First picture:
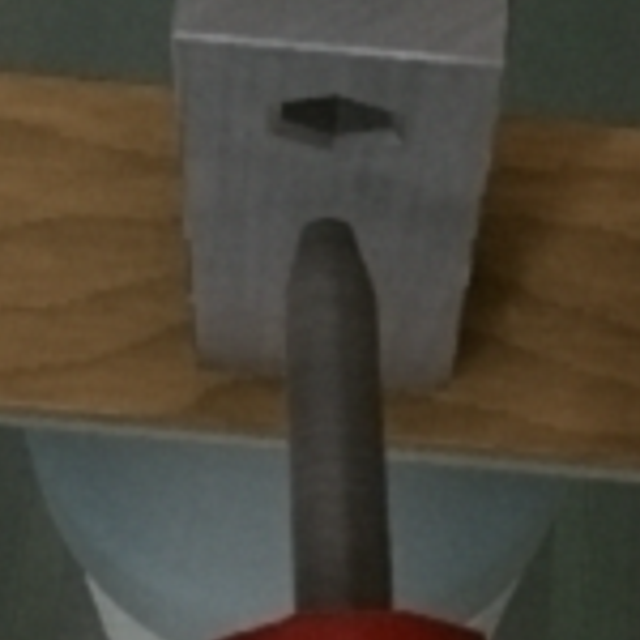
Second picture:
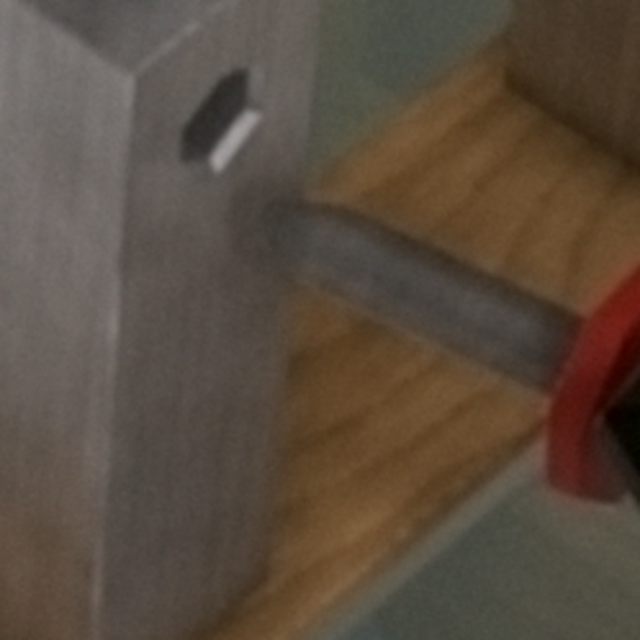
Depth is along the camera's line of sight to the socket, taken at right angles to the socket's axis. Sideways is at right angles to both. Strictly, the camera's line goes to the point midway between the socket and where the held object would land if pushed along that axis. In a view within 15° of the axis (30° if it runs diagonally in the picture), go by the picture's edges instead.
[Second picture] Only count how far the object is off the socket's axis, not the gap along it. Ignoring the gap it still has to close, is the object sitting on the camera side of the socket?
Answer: No
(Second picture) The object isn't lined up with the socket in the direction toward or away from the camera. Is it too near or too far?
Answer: Too far
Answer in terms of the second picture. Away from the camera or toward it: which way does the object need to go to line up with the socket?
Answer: toward
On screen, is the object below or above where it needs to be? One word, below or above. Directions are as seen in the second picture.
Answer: below
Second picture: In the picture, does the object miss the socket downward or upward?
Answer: It misses downward in the picture.
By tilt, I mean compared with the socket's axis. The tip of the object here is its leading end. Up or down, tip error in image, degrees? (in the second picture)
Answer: Down 9°
